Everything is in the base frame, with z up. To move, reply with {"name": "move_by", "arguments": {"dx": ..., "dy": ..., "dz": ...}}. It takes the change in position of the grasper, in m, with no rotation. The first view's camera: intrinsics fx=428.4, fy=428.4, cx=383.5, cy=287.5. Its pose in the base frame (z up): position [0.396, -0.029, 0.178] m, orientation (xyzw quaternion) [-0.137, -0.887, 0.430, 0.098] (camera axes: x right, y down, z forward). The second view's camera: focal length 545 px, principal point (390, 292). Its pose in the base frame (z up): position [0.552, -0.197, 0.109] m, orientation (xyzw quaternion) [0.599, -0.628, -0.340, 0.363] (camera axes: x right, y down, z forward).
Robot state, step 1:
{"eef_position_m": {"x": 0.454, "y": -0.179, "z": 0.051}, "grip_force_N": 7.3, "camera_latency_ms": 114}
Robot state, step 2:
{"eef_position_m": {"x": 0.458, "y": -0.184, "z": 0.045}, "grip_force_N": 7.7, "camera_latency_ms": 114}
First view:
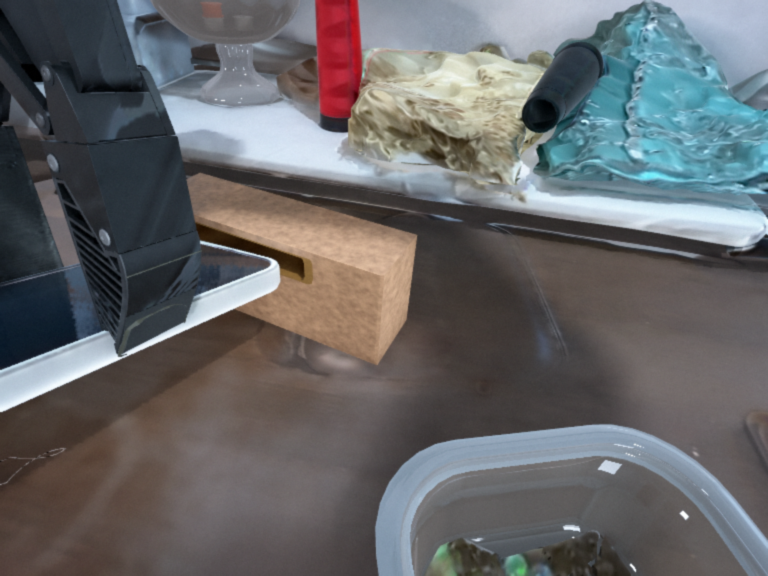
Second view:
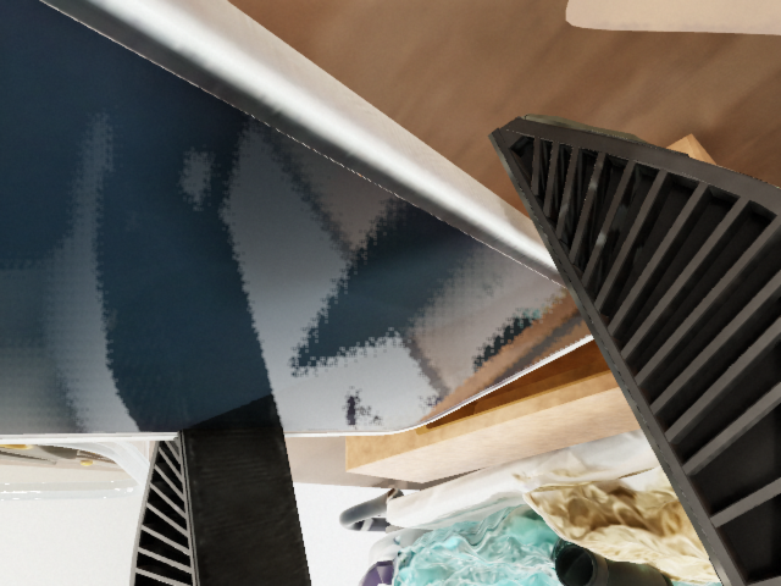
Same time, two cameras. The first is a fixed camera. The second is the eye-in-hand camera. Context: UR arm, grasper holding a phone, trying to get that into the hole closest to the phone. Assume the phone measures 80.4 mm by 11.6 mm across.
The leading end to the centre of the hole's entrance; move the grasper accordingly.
{"name": "move_by", "arguments": {"dx": -0.002, "dy": -0.006, "dz": 0.002}}
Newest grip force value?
7.7 N
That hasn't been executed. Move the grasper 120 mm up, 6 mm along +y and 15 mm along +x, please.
{"name": "move_by", "arguments": {"dx": 0.015, "dy": 0.006, "dz": 0.120}}
